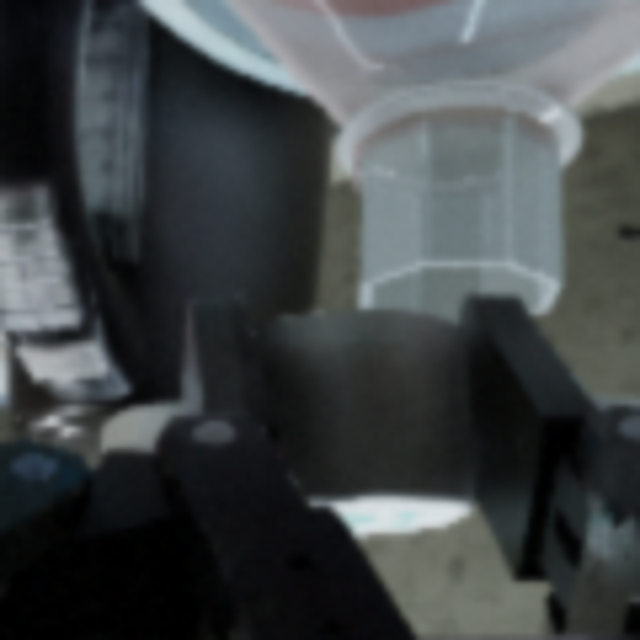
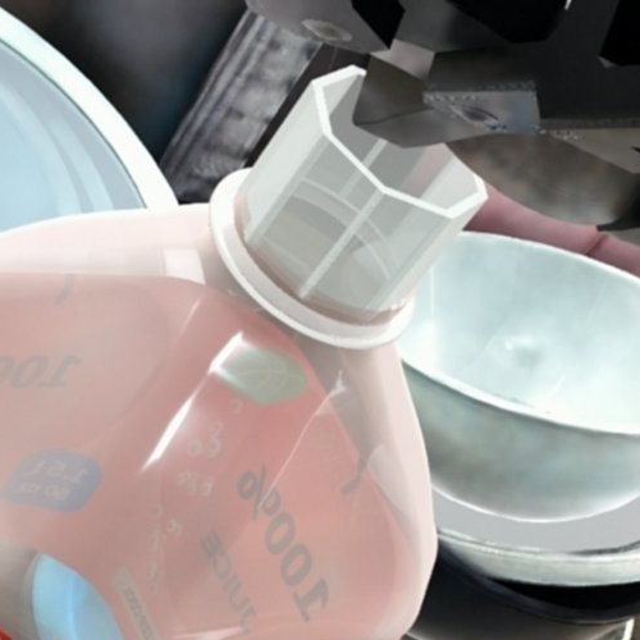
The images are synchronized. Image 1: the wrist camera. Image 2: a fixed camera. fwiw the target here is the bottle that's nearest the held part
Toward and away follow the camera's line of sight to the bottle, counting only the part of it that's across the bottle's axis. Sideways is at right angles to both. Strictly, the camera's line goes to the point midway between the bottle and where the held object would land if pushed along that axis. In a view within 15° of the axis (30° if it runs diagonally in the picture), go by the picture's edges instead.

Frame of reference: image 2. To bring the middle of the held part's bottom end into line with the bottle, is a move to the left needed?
yes

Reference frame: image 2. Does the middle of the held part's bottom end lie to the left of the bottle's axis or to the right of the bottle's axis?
right

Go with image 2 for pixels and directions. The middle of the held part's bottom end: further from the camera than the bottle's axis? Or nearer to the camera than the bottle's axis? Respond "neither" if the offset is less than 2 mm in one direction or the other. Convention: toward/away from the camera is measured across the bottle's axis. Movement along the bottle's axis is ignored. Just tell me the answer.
further

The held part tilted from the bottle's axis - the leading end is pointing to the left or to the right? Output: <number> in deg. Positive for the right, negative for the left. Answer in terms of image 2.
4.1
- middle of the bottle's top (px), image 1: [456, 298]
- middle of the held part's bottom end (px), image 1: [343, 346]
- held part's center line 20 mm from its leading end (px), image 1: [349, 492]
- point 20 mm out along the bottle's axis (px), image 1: [453, 443]
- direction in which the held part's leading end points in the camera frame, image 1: [0.00, -0.98, 0.20]
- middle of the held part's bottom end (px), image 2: [524, 137]
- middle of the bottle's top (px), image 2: [401, 139]
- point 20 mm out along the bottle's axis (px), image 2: [494, 19]
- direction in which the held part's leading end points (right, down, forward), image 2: [-0.43, 0.62, 0.66]
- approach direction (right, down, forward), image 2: [-0.50, 0.58, 0.64]
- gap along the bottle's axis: 7 mm
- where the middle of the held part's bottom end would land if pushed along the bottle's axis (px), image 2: [492, 175]
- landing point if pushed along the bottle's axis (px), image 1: [344, 297]
